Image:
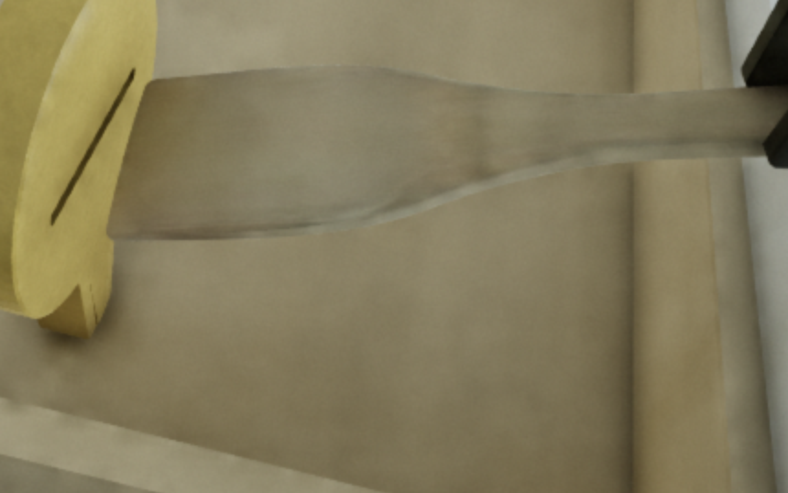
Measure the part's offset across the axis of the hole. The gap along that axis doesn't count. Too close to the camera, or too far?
Too close.
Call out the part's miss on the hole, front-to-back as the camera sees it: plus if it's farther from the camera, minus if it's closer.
-5 mm
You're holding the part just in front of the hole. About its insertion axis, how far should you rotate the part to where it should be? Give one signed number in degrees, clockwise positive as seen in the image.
+2°
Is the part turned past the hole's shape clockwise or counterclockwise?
counterclockwise
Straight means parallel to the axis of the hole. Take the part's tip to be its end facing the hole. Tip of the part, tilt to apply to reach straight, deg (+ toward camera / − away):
8°
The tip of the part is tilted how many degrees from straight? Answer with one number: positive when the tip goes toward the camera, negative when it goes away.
-8°
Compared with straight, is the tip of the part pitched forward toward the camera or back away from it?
The tip is pitched back away from the camera.
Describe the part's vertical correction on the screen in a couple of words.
Move it up
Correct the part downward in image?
No
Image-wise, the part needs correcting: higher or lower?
Higher
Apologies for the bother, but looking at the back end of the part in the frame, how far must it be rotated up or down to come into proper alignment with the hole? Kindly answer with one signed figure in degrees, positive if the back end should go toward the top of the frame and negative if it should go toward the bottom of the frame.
-18°
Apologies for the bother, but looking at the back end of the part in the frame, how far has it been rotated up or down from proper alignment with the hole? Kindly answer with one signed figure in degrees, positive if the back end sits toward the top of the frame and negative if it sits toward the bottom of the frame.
+18°
